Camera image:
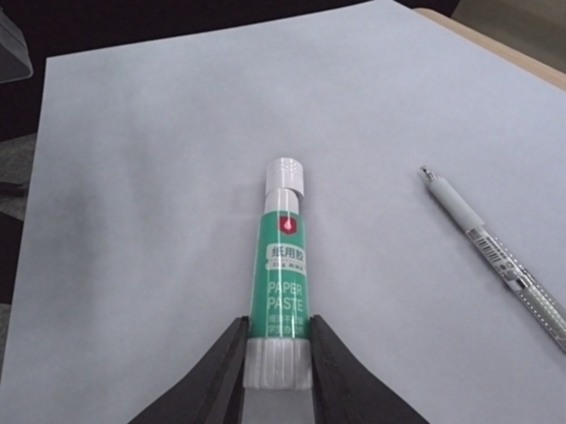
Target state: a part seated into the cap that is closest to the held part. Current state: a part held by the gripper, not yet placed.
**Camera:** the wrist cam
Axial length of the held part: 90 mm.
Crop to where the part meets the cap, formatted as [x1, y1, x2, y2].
[170, 130, 390, 350]
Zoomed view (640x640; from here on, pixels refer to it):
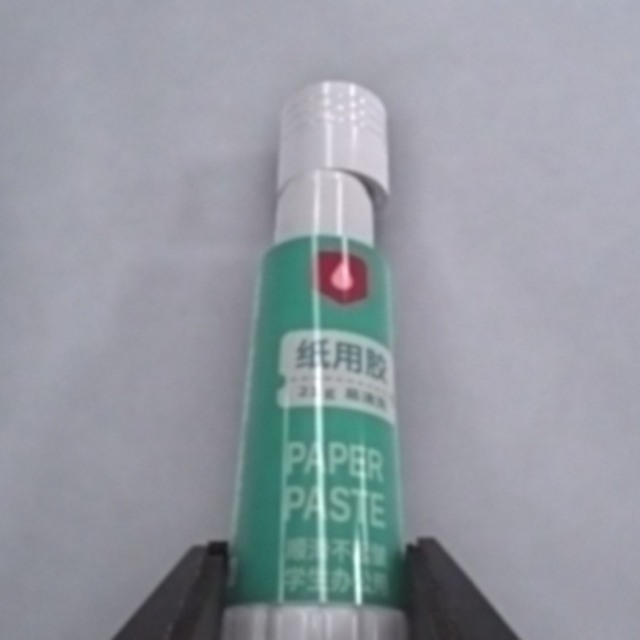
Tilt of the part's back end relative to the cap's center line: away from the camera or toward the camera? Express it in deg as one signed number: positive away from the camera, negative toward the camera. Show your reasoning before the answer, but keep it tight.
If it were straight, the part would be seen about 56° from end-on
It's seen about 49° from end-on
Its back end leans 56 - 49 = 7° toward the camera, so its leading end points away from the camera
=> -7
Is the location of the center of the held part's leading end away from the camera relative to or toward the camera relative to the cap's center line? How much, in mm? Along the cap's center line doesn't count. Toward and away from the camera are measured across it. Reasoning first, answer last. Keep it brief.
Leading end at (325, 197), cap at (332, 201)
Gap along the axis ≈ 4.9 mm
Pushed straight in, it lands at (325, 178)
Its miss has a component of 23.2 px toward the camera
Scale that way ≈ 2.56 px/mm
Offset = 23.2 / 2.56 = 9.1 mm
=> 9.1 mm toward
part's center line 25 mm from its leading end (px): (322, 299)
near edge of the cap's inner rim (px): (333, 174)
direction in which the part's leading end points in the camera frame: [0.02, -0.80, 0.60]
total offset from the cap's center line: 9.2 mm
